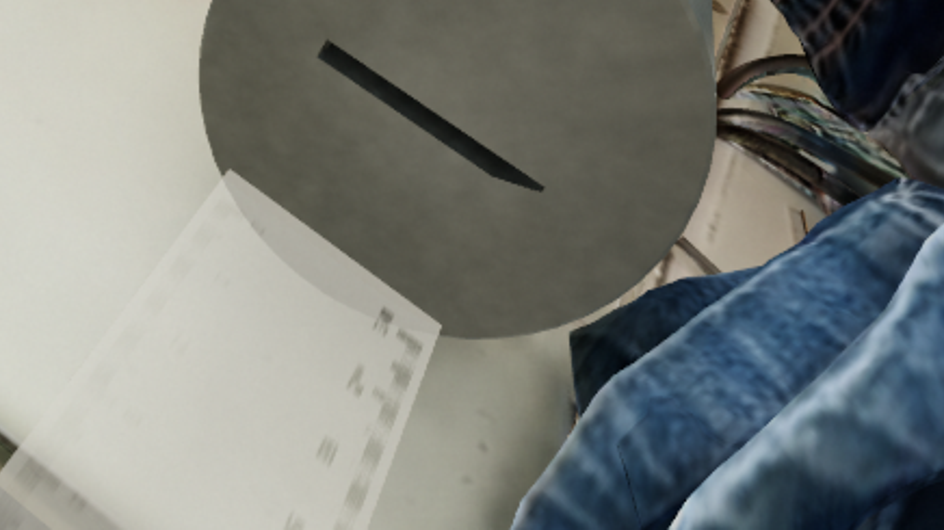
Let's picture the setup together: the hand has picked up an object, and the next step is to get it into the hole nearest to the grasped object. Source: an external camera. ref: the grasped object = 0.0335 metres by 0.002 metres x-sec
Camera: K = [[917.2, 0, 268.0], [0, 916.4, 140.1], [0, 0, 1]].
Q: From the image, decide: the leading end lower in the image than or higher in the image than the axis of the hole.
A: lower
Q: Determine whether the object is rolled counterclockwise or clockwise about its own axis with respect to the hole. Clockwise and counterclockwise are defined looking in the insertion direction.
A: clockwise
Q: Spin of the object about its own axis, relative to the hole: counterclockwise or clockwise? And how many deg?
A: clockwise, 5°
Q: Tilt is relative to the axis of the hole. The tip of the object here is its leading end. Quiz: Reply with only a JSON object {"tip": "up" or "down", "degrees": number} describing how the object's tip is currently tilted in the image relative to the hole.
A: {"tip": "up", "degrees": 10}
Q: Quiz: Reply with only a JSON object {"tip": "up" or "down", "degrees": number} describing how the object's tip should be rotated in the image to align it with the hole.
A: {"tip": "down", "degrees": 10}
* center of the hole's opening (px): [428, 120]
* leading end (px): [331, 251]
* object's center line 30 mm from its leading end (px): [232, 433]
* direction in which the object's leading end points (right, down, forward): [0.39, -0.54, 0.74]
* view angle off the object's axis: 46°
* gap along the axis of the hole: 15 mm
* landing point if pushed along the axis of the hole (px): [368, 198]
